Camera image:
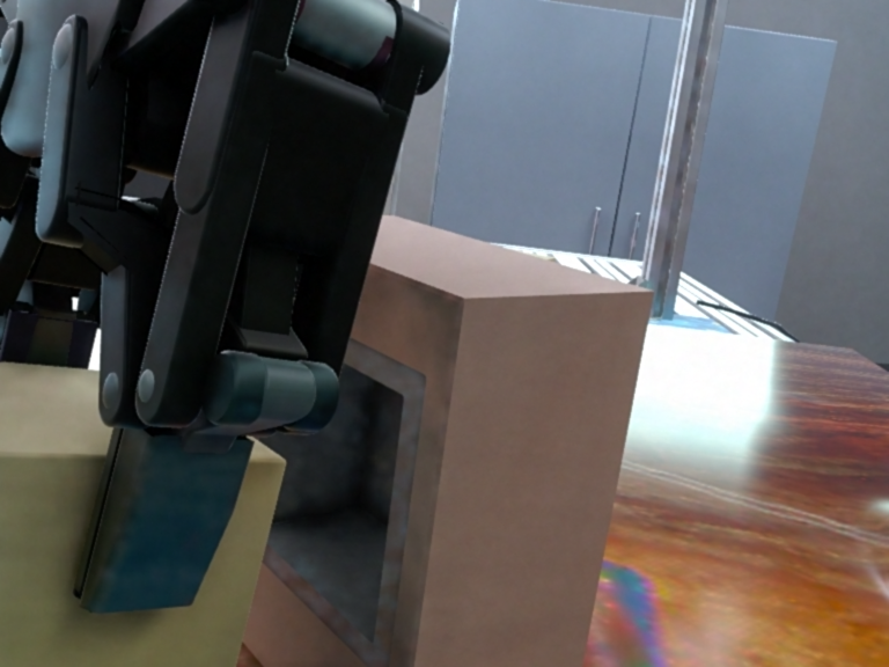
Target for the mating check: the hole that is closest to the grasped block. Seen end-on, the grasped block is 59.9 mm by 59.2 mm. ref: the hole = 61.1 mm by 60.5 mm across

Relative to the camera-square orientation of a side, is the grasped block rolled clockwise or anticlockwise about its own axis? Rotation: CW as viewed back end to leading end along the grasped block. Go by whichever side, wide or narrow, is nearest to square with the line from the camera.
Clockwise
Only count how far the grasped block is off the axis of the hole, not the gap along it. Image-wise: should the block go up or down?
Up
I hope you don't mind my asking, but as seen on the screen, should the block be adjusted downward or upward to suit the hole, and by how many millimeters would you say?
Upward, 9.4 mm
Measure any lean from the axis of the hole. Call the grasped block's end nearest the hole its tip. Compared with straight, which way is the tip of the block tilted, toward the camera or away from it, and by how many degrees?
Away from the camera, 6°
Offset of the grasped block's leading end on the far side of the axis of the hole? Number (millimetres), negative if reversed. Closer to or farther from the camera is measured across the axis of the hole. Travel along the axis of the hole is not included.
5.8
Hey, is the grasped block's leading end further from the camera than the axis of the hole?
Yes
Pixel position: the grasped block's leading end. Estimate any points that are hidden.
(191, 537)
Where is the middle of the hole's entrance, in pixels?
(317, 471)
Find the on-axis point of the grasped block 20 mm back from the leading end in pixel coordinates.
(104, 541)
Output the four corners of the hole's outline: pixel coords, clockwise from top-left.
(268, 321), (404, 395), (373, 645), (251, 529)
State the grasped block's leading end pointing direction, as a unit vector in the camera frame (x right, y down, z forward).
[0.73, 0.12, 0.68]
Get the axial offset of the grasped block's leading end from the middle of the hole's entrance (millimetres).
31.5
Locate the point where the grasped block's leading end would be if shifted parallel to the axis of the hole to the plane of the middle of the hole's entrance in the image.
(312, 511)
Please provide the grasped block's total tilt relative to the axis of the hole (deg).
11
